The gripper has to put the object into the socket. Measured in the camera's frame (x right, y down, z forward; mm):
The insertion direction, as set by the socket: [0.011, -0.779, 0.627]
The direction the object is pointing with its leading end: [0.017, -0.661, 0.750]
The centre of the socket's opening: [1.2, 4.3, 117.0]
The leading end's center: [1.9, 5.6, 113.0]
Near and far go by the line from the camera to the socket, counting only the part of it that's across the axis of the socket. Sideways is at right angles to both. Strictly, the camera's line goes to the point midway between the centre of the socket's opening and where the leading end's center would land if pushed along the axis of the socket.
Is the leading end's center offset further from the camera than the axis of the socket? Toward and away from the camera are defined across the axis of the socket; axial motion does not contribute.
no
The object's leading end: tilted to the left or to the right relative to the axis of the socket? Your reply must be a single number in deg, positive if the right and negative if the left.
0
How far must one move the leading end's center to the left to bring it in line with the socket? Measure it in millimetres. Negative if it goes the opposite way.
0.7
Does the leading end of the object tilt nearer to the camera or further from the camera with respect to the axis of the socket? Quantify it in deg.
further, 10 degrees
